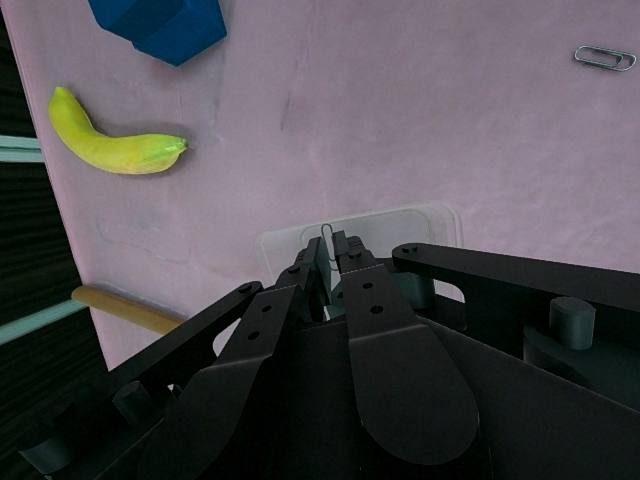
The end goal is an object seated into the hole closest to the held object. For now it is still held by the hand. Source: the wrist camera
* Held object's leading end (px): (336, 271)
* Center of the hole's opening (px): (348, 293)
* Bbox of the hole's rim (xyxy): [337, 289, 359, 298]
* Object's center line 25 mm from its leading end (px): (325, 229)
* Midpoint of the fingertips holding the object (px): (331, 254)
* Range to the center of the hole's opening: 13.6 cm
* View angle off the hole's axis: 63°
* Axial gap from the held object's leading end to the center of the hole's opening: 16.5 mm
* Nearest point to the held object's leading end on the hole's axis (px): (339, 269)
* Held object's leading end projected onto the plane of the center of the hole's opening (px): (345, 296)

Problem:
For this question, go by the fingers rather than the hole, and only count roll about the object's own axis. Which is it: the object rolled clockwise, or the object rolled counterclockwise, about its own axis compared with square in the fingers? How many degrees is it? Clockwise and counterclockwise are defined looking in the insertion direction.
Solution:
Hard to tell from this view: somewhere between 44° clockwise and 10° clockwise. I'd look again from closer, or from another side.

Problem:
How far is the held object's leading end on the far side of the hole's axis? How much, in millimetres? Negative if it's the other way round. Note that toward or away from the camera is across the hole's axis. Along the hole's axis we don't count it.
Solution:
-1.6

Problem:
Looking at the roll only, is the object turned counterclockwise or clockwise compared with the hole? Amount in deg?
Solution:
Hard to tell from this view: probably between 11° clockwise and 24° counterclockwise. I'd look again from closer, or from another side.

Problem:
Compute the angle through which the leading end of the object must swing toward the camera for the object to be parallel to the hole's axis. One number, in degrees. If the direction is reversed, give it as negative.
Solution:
-12

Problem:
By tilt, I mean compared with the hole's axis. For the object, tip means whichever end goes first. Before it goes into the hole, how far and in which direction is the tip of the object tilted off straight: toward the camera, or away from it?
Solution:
12° toward the camera

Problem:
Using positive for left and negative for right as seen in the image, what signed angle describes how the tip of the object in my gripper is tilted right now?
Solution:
5°

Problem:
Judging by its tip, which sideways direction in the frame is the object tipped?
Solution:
Left
